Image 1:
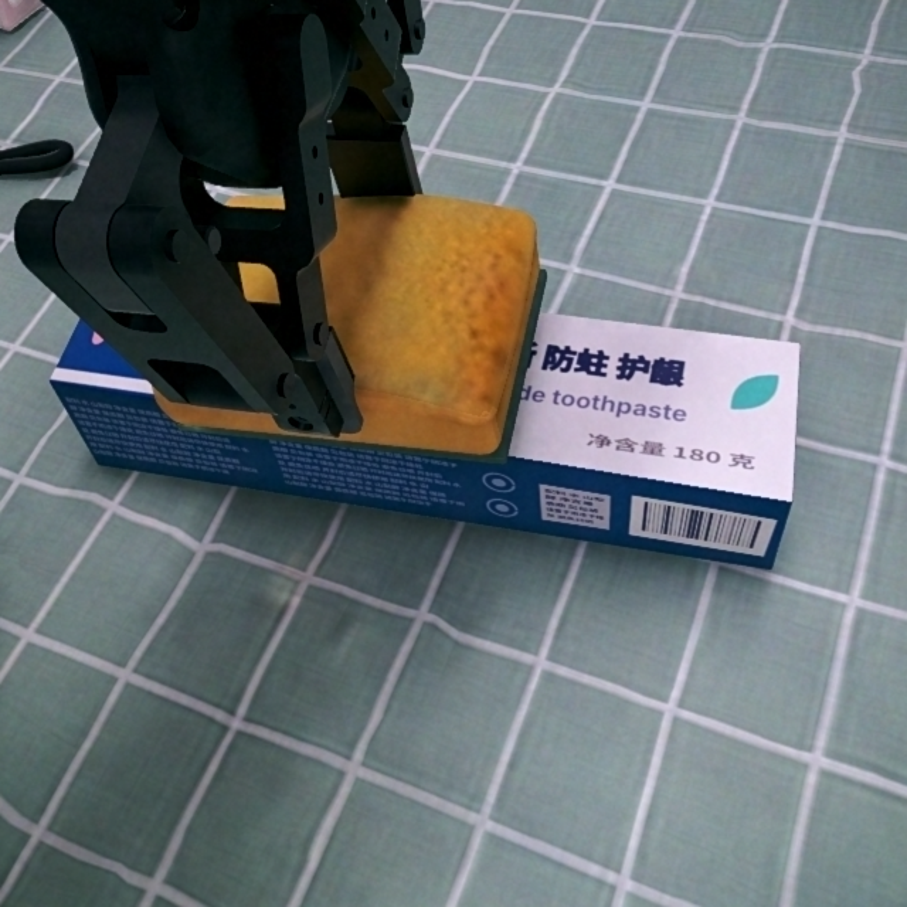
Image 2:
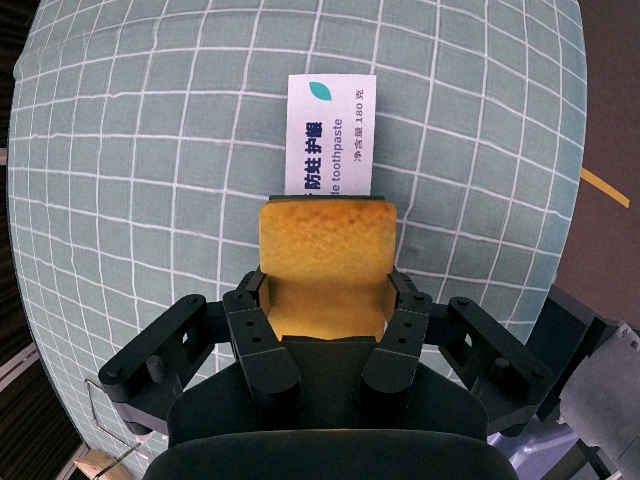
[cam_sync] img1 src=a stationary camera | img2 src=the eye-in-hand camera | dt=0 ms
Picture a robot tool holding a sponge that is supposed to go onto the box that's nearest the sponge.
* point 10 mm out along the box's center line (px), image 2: [325, 261]

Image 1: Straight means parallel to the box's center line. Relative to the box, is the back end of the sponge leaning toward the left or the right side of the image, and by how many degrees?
Toward the left side, 2 degrees

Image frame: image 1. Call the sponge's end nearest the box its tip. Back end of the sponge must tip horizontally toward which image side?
Right
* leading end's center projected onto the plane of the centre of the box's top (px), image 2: [326, 271]
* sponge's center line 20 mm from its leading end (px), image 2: [326, 288]
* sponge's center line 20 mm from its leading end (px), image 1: [346, 309]

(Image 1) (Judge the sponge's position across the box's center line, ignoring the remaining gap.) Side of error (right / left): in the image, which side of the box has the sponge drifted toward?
Left

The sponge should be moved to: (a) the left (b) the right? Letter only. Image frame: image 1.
b
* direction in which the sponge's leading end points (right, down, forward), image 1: [0.18, 0.51, 0.84]
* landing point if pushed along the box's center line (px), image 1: [368, 361]

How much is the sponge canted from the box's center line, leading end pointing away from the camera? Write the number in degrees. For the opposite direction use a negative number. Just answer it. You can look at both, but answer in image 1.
-1
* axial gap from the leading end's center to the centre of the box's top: 4.2 mm
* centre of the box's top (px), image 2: [325, 255]
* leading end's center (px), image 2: [326, 274]

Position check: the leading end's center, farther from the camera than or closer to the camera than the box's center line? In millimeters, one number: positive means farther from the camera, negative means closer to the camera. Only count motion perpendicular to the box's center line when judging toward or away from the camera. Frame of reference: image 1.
4.7

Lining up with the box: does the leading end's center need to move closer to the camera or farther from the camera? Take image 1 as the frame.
closer
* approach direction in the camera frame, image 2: [0.02, -0.26, 0.97]
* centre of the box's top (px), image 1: [402, 364]
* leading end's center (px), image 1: [365, 353]
